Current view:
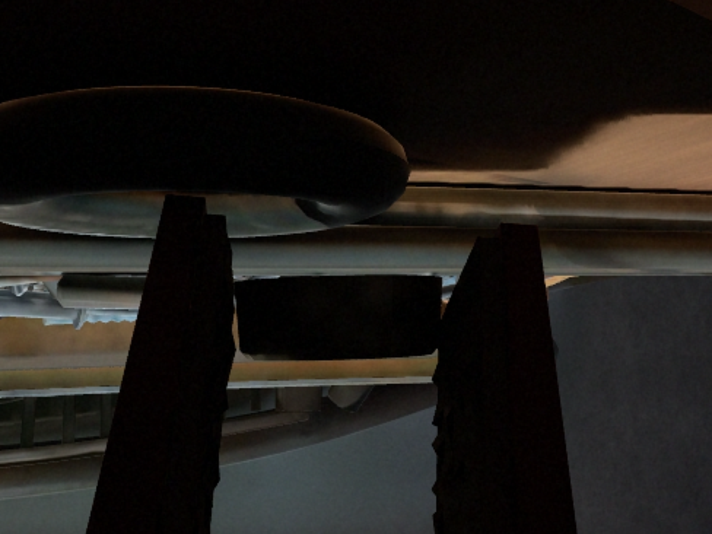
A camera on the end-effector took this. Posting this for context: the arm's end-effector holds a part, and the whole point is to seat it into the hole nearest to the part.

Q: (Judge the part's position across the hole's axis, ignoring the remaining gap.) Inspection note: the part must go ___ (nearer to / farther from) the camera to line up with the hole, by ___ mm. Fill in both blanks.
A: Farther from, 5 mm

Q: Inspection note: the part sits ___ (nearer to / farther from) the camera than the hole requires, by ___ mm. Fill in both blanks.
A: Nearer to, 5 mm

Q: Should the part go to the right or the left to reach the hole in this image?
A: The left
